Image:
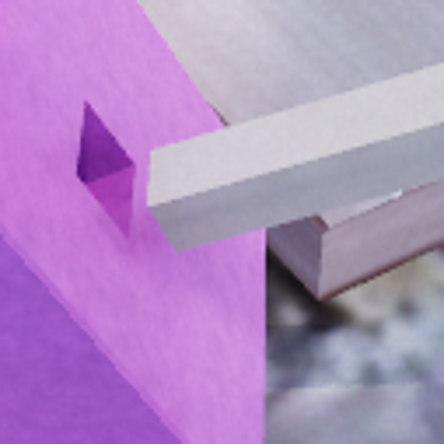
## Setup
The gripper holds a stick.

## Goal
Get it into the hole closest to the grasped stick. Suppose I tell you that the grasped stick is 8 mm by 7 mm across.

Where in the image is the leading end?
(163, 201)

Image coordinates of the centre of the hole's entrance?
(107, 169)

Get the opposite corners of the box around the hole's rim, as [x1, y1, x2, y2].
[76, 99, 135, 240]

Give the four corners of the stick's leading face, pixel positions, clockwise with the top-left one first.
(150, 150), (178, 196), (176, 252), (147, 206)

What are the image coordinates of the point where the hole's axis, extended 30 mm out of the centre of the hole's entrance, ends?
(380, 64)

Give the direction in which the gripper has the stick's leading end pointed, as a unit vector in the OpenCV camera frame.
[-0.91, 0.26, 0.33]

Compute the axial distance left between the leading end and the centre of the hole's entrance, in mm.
4.5 mm

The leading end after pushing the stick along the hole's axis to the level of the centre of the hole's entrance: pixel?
(124, 215)

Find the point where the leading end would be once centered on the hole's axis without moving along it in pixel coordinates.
(145, 154)

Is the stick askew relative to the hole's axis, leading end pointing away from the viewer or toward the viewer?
Toward

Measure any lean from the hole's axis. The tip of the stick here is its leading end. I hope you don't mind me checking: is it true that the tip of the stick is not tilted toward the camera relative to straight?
No

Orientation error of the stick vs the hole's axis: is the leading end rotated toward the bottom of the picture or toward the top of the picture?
Up

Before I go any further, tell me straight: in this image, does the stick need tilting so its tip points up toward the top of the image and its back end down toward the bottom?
No
